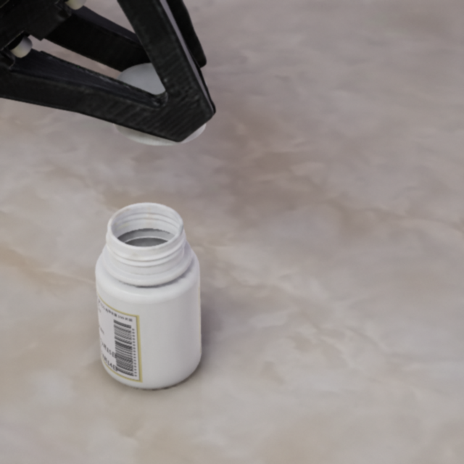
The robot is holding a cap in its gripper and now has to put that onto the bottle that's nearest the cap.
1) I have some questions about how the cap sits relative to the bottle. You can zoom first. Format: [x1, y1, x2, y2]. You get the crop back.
[50, 40, 320, 310]
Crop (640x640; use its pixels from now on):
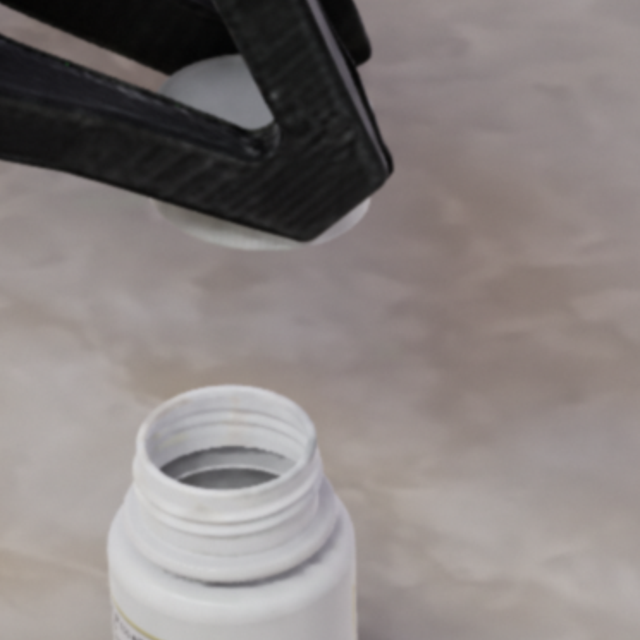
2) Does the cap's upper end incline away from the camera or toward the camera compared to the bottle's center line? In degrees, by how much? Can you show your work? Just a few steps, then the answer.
If it were straight, the cap would be seen about 56° from end-on
It's seen about 58° from end-on
Its upper end leans 58 - 56 = 2° away from the camera, so its bottom points toward the camera
Final answer: 2° away
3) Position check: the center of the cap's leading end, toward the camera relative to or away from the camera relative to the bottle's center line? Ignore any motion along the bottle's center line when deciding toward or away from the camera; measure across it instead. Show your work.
Bottom at (259, 191), bottle at (226, 438)
Gap along the axis ≈ 38.7 mm
Pushed straight on, it lands at (268, 427)
Its miss has a component of 8.8 px away from the camera
Scale that way ≈ 4.53 px/mm
Offset = 8.8 / 4.53 = 1.9 mm
Final answer: Away
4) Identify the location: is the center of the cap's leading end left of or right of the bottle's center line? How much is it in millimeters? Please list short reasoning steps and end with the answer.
Bottom at (259, 191), bottle at (226, 438)
Gap along the axis ≈ 38.7 mm
Pushed straight on, it lands at (268, 427)
Its miss has a component of 42.3 px right
Scale that way ≈ 7.42 px/mm
Offset = 42.3 / 7.42 = 5.7 mm
Final answer: 5.7 mm right
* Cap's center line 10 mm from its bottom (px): (262, 125)
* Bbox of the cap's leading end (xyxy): [148, 134, 370, 251]
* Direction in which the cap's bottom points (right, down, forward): [-0.07, 0.81, 0.58]
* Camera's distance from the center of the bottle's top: 53.8 cm
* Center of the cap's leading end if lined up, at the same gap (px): (215, 201)
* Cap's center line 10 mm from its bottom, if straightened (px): (256, 127)
